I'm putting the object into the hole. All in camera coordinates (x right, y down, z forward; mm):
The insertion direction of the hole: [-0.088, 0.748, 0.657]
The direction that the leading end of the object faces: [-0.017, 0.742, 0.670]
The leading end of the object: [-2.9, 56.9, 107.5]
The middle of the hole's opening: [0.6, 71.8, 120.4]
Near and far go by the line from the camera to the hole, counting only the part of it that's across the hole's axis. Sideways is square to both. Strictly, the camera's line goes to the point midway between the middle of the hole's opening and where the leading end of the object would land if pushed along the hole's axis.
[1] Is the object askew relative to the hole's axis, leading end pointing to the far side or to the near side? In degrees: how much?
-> Far side, 2°
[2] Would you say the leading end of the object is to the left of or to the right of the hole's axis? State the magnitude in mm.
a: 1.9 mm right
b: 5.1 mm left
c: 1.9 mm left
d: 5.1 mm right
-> b
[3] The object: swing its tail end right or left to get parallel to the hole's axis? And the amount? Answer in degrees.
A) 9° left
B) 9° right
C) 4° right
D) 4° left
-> C
